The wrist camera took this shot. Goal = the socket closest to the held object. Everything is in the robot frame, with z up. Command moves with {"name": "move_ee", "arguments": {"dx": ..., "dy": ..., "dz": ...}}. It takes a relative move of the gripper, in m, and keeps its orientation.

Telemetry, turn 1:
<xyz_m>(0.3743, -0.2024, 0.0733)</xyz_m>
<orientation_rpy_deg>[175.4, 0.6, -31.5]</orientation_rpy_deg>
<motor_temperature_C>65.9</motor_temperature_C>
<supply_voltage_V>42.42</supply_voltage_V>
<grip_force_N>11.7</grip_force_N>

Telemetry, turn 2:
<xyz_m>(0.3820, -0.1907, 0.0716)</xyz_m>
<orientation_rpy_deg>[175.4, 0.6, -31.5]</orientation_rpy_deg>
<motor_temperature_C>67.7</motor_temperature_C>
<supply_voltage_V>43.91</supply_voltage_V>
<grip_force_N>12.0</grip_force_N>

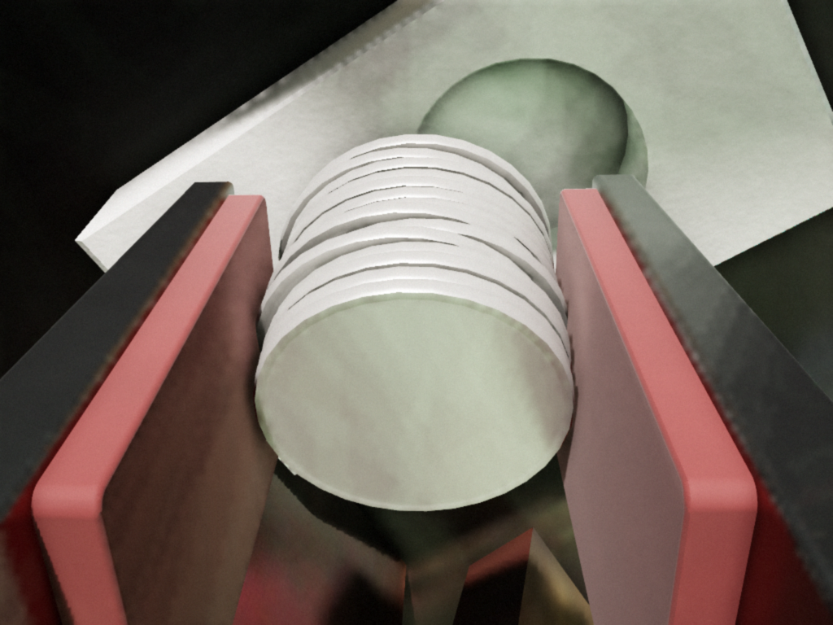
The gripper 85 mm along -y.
{"name": "move_ee", "arguments": {"dx": 0.0000, "dy": -0.0850, "dz": 0.0000}}
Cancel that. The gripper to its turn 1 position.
{"name": "move_ee", "arguments": {"dx": -0.0077, "dy": -0.0117, "dz": 0.0017}}
